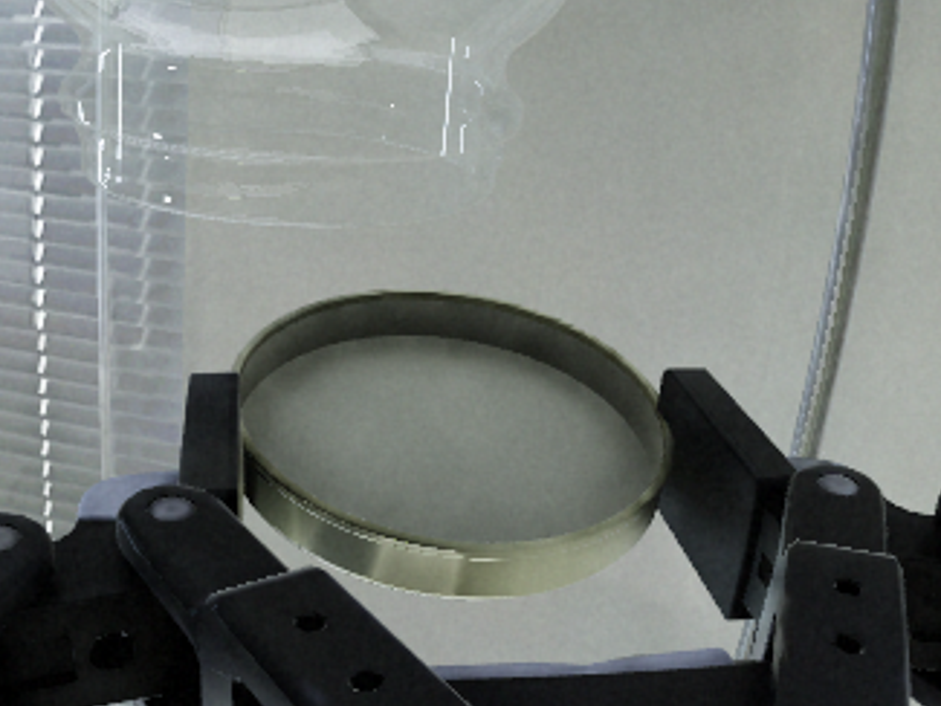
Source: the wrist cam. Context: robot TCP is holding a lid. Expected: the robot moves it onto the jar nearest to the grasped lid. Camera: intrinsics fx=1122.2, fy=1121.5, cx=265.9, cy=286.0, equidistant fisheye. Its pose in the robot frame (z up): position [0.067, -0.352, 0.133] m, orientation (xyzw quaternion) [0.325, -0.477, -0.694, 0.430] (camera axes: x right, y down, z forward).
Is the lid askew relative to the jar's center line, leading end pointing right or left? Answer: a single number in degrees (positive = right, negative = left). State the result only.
1.9
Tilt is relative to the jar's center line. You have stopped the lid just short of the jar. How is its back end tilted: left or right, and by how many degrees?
Left, 1.9°
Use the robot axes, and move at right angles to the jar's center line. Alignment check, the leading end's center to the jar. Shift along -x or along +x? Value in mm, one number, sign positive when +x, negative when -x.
6.6
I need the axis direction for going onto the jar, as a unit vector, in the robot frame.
[0.00, 0.00, -1.00]
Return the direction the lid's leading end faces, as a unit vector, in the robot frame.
[0.14, -0.08, -0.99]
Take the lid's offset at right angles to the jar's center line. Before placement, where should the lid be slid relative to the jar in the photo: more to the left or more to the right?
It should be slid more to the left.
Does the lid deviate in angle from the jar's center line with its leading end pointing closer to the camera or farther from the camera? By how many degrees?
9.0 deg closer
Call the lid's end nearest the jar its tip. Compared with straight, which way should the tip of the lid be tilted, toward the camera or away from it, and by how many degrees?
Away from the camera, 9.0°
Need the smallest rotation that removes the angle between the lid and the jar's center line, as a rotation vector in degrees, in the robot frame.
[5, 8, 0]
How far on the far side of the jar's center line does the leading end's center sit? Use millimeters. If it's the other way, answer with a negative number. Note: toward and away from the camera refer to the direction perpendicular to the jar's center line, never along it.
-1.7
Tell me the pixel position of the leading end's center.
(454, 396)
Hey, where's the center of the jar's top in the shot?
(288, 170)
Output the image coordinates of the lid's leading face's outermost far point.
(450, 289)
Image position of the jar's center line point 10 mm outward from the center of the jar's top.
(284, 239)
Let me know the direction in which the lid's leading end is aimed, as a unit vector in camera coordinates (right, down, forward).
[0.05, -0.88, -0.48]
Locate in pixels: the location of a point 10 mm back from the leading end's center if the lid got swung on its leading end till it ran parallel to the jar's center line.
(447, 457)
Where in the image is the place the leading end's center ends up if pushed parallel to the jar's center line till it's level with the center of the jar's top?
(476, 187)
